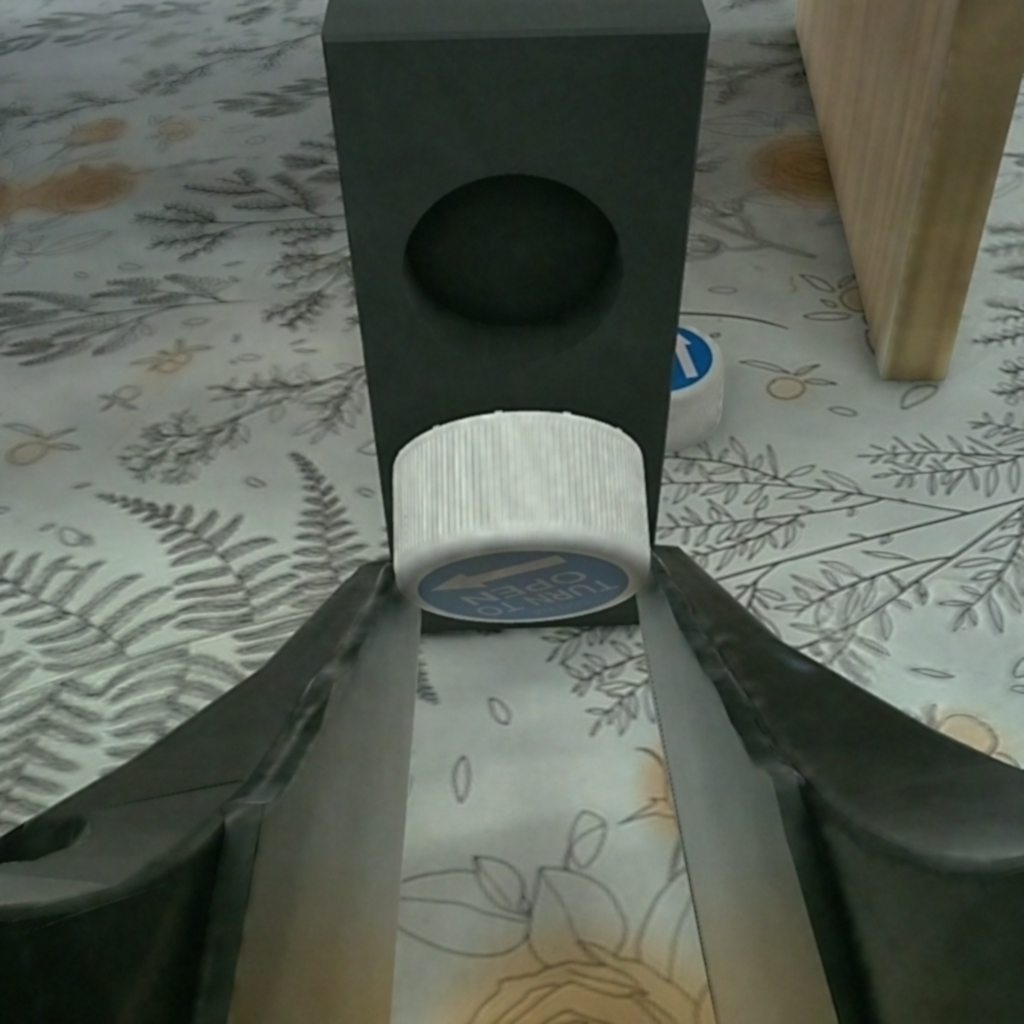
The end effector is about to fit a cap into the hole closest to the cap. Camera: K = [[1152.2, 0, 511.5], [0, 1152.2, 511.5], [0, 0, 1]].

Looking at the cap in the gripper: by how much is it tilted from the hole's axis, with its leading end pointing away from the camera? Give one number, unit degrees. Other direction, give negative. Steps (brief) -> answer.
Leading end at (517, 466)
10 mm back along its center line: (521, 543)
If it were straight, that would be at (520, 525)
The difference has a component of 22.3 px farther from the camera
At about 5.91 px/mm, that's 22.3 / 5.91 = 3.8 mm
Its rear end leans asin(3.8 / 10) = 22° that way, so its leading end points closer to the camera
Answer: -22
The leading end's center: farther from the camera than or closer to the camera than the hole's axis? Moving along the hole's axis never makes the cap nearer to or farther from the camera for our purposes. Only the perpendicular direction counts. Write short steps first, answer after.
Leading end at (517, 466), hole at (512, 274)
Gap along the axis ≈ 37.0 mm
Pushed straight in, it lands at (510, 291)
Its miss has a component of 16.7 px farther from the camera
Scale that way ≈ 5.9 px/mm
Offset = 16.7 / 5.9 = 2.8 mm
Answer: Farther
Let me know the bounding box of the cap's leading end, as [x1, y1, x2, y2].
[393, 408, 641, 514]
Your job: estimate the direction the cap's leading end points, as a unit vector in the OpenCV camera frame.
[-0.04, -0.92, 0.38]
